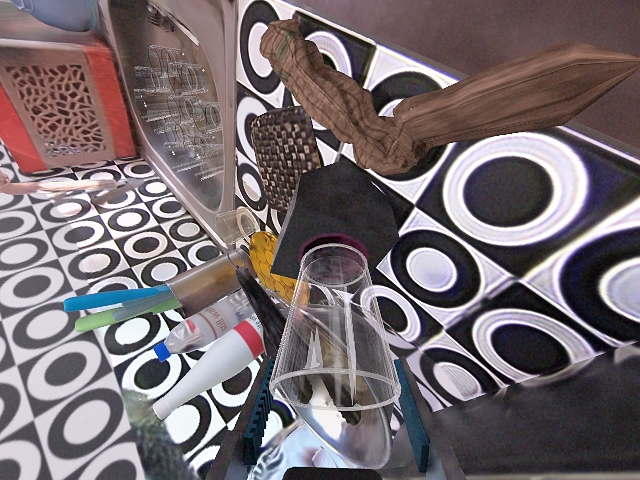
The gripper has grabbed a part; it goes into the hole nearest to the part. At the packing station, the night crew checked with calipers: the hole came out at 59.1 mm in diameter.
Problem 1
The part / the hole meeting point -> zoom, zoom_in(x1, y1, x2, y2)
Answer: zoom_in(180, 130, 500, 450)
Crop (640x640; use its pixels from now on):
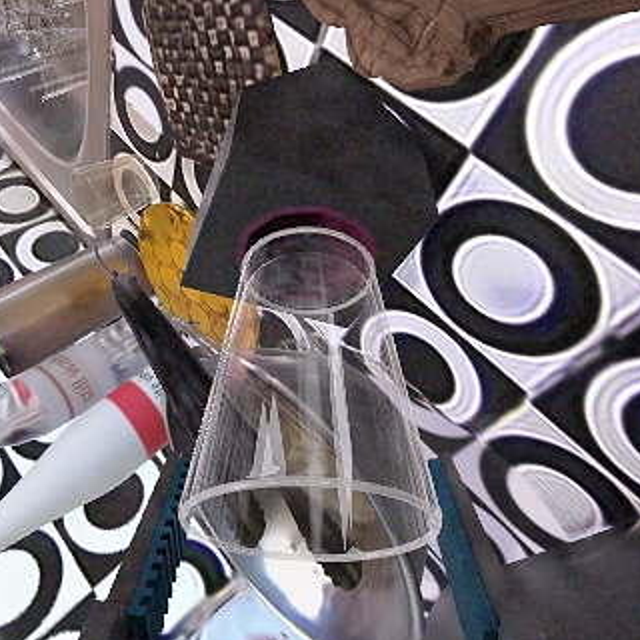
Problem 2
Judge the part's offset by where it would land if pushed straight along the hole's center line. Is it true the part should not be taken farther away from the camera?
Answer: No
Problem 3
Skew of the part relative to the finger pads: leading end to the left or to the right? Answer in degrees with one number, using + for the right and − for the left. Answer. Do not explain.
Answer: 1
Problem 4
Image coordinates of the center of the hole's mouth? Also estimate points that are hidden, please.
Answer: [306, 257]
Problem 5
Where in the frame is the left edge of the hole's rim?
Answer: [243, 257]
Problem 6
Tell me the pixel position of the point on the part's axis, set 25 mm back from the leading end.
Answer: [307, 327]
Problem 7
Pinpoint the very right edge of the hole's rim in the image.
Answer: [369, 257]
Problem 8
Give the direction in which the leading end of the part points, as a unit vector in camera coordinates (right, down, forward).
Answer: [0.04, -0.70, 0.71]
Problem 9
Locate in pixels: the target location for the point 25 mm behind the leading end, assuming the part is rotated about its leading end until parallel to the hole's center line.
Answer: [307, 326]
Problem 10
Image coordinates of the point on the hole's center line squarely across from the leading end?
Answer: [306, 313]
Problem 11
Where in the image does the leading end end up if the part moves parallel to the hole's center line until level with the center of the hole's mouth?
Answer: [307, 216]
